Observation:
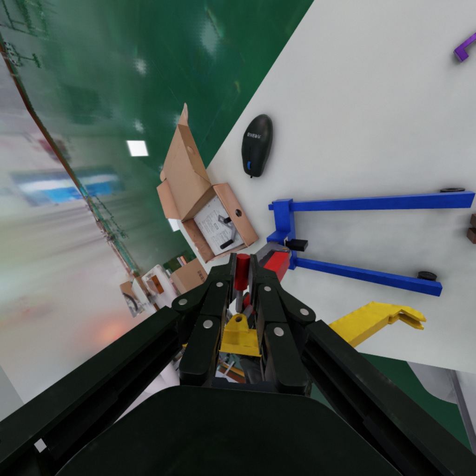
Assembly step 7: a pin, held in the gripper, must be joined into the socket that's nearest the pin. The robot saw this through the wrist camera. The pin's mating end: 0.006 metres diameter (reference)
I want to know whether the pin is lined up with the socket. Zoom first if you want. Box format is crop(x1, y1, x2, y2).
crop(200, 250, 300, 350)
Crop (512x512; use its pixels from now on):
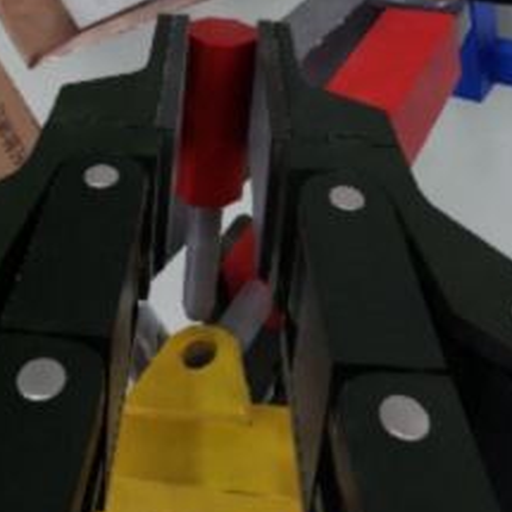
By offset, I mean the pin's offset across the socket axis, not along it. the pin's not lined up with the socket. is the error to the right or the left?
to the right
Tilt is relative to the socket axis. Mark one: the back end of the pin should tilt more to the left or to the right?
left
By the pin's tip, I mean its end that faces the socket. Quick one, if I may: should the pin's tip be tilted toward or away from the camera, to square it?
Away
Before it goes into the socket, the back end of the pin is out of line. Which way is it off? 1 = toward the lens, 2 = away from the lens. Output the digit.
2
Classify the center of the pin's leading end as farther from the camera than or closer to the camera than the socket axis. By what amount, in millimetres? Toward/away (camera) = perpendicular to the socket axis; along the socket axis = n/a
2.4 mm closer
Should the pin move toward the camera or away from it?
away
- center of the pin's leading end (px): (197, 313)
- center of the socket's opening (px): (197, 352)
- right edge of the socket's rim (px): (213, 347)
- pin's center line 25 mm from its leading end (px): (207, 194)
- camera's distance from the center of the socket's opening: 17.2 cm
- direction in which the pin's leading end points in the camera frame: [-0.07, 0.96, 0.26]
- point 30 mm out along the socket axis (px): (166, 227)
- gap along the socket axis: 11.5 mm
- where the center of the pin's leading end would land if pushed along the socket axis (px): (208, 359)
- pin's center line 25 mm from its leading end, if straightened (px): (170, 204)
